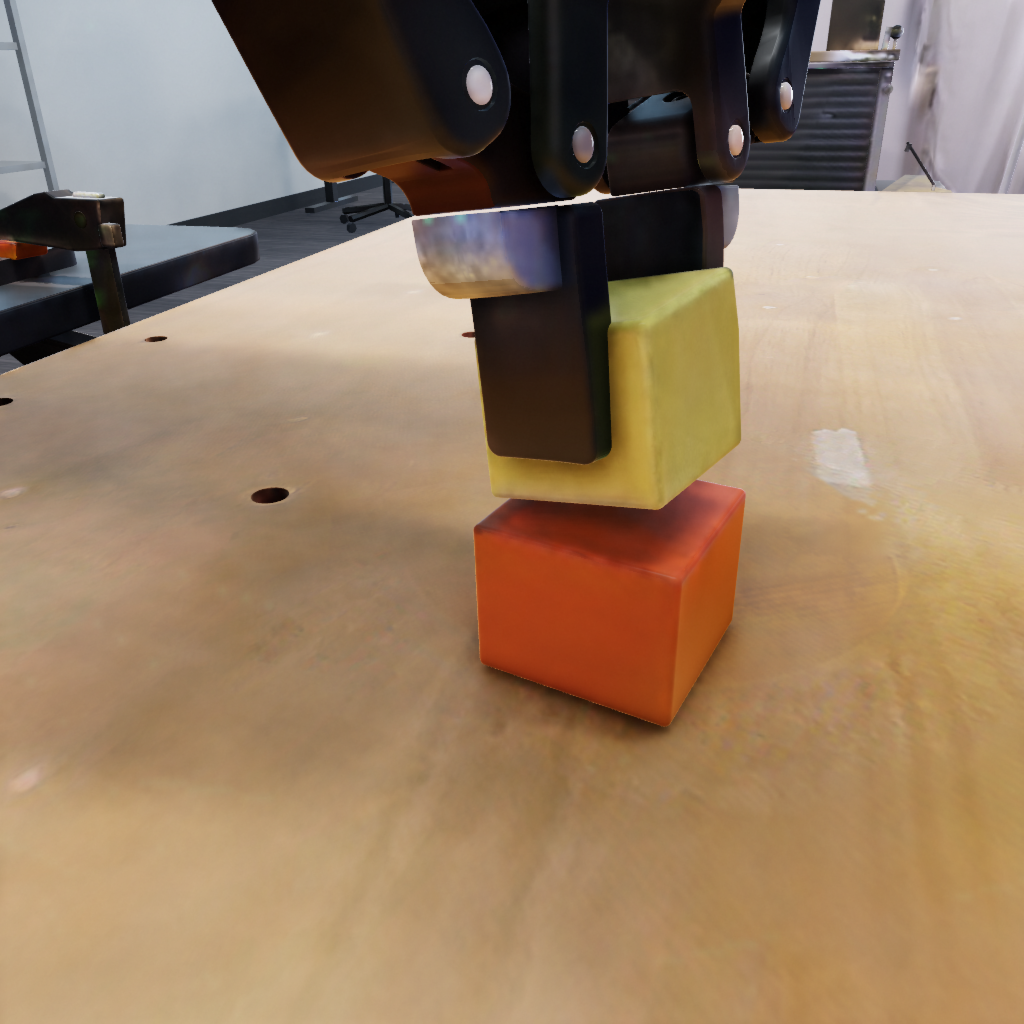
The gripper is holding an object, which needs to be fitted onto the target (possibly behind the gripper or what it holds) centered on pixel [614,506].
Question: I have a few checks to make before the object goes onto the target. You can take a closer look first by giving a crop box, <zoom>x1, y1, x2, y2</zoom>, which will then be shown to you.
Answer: <zoom>340, 330, 800, 790</zoom>
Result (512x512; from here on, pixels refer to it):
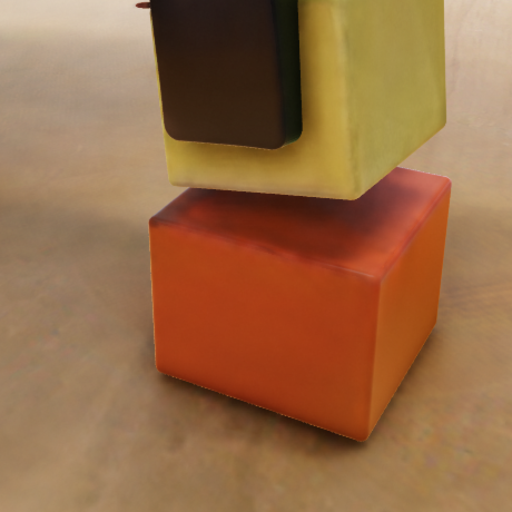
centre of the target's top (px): [305, 196]
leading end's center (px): [309, 157]
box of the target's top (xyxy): [141, 134, 456, 279]
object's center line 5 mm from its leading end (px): [303, 127]
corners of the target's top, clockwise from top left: [141, 219], [251, 134], [456, 174], [378, 279]
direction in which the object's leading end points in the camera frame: [0.21, 0.91, 0.35]
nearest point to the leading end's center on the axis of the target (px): [307, 158]
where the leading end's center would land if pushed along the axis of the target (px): [307, 194]
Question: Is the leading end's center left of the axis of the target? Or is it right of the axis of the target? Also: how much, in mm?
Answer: 0.3 mm right
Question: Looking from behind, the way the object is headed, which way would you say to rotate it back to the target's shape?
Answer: Counterclockwise.
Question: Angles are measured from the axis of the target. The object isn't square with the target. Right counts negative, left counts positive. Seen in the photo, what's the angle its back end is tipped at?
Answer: 12°
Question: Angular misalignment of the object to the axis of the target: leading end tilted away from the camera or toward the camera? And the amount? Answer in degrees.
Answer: 4° toward
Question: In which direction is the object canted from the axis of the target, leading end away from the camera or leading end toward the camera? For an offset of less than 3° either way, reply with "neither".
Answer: toward
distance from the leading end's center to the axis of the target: 0.6 mm
